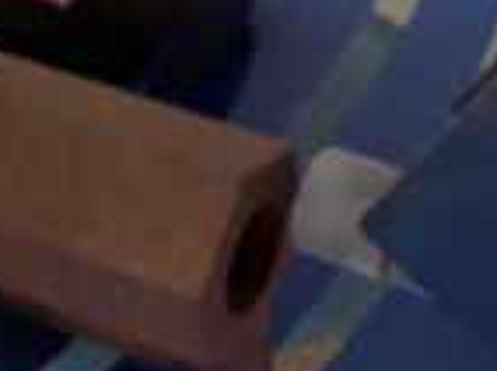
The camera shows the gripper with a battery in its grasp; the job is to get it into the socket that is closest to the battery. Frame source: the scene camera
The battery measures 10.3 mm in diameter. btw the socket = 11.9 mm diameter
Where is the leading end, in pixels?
[301, 194]
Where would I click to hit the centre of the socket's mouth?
[255, 258]
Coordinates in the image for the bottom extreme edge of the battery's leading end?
[284, 244]
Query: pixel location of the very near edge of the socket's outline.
[233, 253]
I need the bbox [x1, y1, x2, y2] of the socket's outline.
[225, 199, 282, 317]
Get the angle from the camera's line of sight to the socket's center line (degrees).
69.6
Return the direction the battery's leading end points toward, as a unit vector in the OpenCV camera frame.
[-0.89, -0.36, 0.29]
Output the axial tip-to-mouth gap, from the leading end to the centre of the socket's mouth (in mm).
1.9
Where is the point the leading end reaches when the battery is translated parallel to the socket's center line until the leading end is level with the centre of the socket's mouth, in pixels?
[284, 188]
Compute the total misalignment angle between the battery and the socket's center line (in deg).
1.7
